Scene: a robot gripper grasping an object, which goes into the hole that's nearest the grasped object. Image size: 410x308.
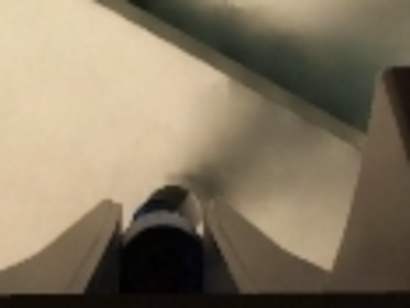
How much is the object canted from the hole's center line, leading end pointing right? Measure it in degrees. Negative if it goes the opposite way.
0.2

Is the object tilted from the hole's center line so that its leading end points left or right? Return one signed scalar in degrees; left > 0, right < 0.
-0.2

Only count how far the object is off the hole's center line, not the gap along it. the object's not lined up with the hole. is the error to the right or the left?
to the left

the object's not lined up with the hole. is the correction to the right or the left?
to the right

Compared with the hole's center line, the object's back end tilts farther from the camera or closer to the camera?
closer

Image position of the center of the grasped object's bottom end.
(156, 227)

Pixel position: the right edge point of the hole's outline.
(200, 209)

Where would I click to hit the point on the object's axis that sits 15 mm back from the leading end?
(159, 252)

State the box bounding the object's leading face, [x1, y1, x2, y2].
[130, 198, 182, 256]

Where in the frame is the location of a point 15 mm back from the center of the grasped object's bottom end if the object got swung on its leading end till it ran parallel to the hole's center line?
(163, 273)

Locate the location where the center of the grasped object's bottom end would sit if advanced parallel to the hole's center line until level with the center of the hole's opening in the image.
(154, 218)
